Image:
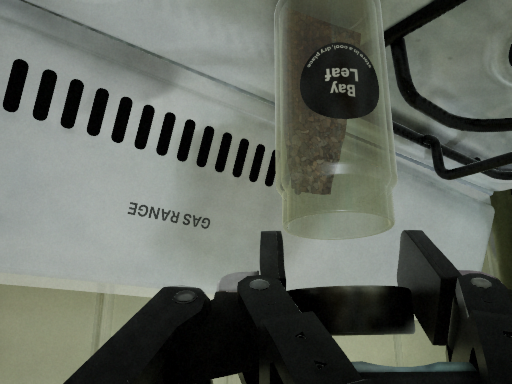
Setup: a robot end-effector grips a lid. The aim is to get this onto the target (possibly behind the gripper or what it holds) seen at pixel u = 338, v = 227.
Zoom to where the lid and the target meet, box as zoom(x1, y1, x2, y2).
zoom(220, 160, 440, 380)
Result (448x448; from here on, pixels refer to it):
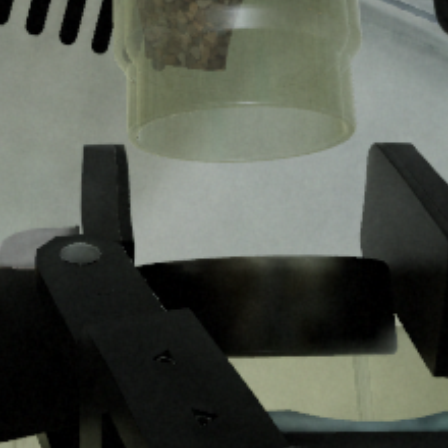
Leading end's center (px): (250,268)
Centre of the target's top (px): (240,137)
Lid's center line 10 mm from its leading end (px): (254,331)
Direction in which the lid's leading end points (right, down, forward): [-0.02, -0.96, 0.29]
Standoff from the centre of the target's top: 21.3 mm
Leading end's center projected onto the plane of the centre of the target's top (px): (243,142)
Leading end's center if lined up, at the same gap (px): (246,266)
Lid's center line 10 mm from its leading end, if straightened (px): (253,331)
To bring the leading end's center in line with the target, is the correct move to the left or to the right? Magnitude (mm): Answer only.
Left, 0.6 mm
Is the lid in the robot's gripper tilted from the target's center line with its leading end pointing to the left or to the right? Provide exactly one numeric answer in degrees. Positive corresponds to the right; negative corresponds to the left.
-1
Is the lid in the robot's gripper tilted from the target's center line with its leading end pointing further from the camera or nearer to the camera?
Nearer
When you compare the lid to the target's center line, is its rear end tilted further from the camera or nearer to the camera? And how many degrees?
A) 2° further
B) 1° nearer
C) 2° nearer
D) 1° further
A
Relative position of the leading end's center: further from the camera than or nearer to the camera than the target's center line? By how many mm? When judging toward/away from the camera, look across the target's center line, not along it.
Further, 3.1 mm
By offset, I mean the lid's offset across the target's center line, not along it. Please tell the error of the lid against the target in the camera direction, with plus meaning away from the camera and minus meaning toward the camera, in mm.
+3.1 mm
